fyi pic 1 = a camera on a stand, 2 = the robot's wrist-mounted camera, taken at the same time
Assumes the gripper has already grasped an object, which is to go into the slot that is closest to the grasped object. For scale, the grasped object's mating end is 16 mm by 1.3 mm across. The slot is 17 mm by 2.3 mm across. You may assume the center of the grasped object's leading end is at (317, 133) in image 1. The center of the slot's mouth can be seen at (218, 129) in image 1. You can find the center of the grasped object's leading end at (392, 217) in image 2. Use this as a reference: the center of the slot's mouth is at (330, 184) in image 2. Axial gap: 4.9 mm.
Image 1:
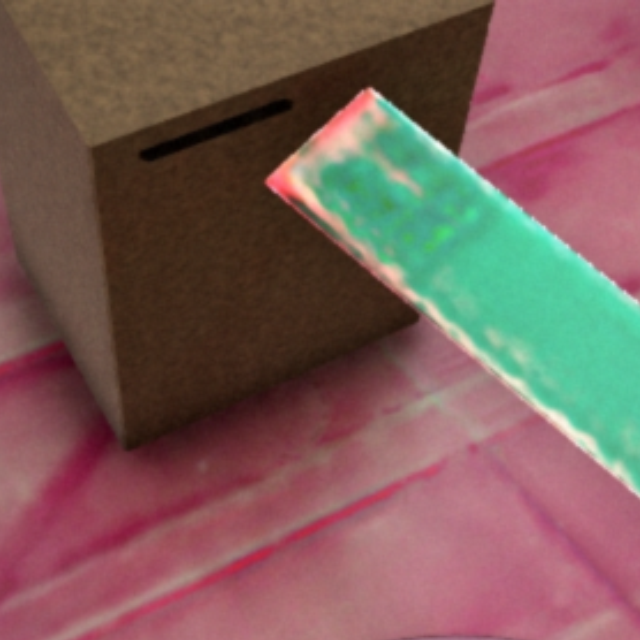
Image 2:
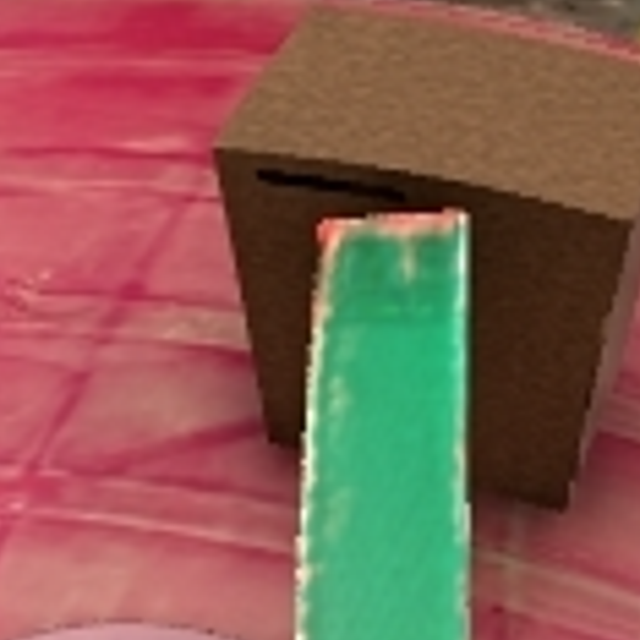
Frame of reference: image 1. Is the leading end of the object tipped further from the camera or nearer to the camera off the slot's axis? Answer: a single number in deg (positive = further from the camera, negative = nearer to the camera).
-5
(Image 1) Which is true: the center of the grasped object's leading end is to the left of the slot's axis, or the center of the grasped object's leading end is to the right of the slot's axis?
right
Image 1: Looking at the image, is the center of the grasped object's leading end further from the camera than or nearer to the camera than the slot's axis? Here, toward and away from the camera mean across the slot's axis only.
further
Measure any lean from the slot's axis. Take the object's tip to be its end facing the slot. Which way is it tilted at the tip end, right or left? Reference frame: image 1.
left
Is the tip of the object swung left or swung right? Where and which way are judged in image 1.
It's swung left.
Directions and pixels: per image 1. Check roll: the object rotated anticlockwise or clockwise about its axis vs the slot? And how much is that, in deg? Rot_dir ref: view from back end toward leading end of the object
anticlockwise, 7 degrees
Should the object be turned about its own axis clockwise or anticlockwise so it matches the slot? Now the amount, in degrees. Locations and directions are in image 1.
clockwise, 7 degrees
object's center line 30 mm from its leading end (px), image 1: (546, 312)
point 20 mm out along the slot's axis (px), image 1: (315, 283)
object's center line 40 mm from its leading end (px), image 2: (398, 466)
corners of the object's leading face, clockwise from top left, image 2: (322, 221), (462, 211), (463, 216), (323, 226)
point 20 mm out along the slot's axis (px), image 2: (269, 290)
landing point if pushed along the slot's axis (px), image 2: (406, 193)
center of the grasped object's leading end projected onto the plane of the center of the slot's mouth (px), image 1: (294, 97)
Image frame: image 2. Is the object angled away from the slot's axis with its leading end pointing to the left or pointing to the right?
left
